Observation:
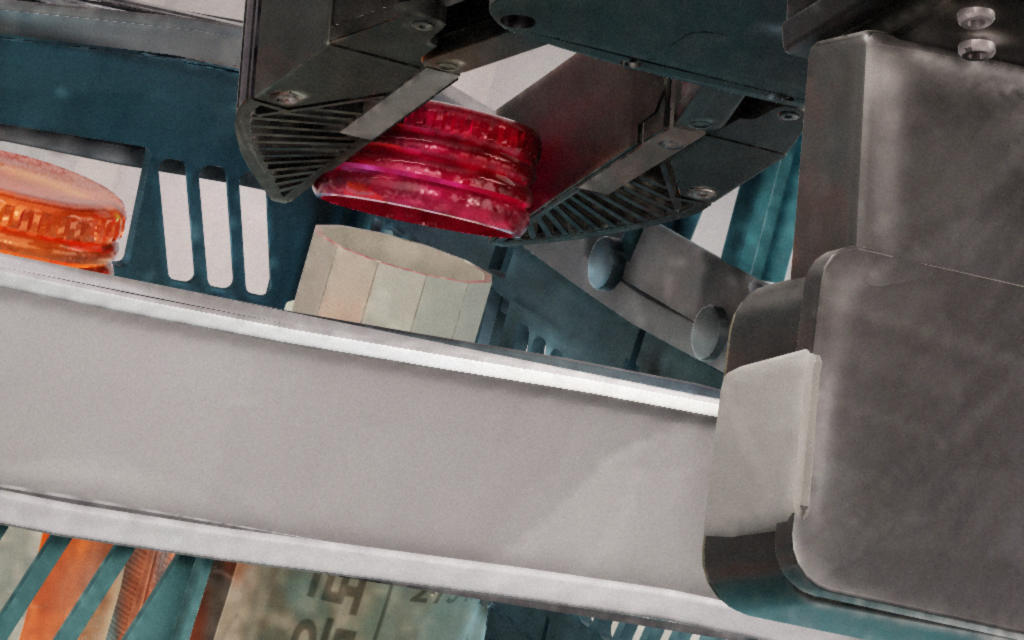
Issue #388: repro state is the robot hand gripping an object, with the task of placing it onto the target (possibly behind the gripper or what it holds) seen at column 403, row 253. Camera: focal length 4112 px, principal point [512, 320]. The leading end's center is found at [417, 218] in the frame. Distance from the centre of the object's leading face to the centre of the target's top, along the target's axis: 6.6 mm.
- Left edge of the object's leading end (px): [310, 196]
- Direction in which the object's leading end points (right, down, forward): [-0.20, 0.98, -0.04]
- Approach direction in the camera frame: [-0.28, 0.94, 0.17]
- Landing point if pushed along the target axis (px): [406, 254]
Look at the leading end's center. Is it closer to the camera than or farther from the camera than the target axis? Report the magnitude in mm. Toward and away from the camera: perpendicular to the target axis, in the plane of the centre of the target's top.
0.0 mm
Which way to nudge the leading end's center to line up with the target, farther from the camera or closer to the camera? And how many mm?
0.0 mm
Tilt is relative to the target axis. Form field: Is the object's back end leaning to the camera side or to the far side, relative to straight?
The back end leans 12° to the far side.
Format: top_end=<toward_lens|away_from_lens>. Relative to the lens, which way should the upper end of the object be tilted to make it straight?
top_end=toward_lens
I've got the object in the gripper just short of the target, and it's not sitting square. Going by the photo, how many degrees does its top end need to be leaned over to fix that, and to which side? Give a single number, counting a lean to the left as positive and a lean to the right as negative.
-4°
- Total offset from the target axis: 0.5 mm
